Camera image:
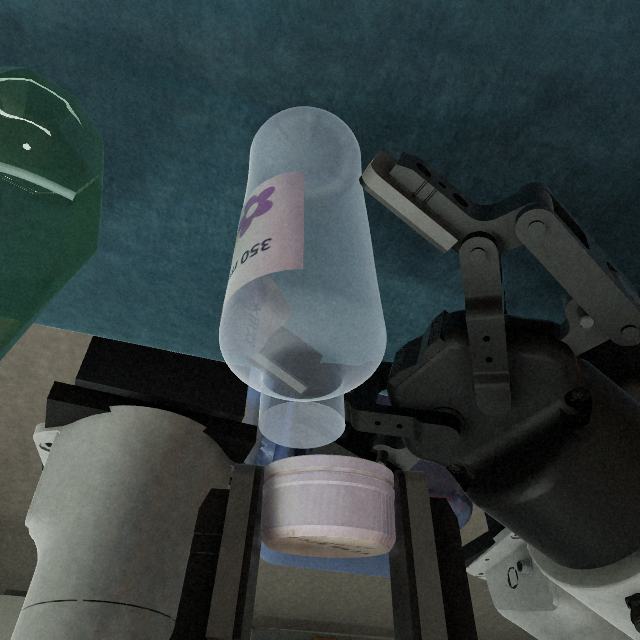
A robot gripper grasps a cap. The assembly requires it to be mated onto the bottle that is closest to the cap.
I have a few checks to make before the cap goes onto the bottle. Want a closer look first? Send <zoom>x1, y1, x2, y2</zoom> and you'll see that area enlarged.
<zoom>230, 330, 480, 580</zoom>
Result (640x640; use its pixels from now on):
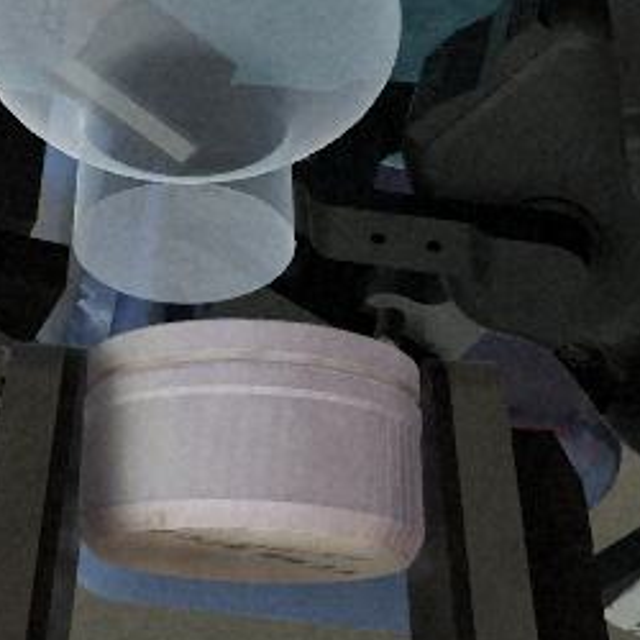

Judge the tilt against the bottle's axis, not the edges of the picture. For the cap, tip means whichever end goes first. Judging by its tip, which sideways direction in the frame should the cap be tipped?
Left

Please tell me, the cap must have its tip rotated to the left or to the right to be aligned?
To the left.

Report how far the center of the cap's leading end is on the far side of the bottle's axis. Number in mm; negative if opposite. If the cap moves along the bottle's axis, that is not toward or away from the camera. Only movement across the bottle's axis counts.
-7.0

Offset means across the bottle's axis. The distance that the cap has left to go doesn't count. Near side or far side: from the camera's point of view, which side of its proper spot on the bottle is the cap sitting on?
Near side

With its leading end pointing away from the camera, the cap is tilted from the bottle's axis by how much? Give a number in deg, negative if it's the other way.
-11

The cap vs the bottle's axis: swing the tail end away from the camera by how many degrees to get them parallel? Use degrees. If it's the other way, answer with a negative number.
-11
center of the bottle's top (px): x=184, y=246
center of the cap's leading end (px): x=252, y=371
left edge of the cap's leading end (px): x=86, y=363
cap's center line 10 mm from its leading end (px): x=249, y=476
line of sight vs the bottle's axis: 58°
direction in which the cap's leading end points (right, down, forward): [0.04, -0.84, 0.54]
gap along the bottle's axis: 18.8 mm
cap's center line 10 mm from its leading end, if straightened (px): x=253, y=469
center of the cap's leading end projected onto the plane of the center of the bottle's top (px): x=250, y=211
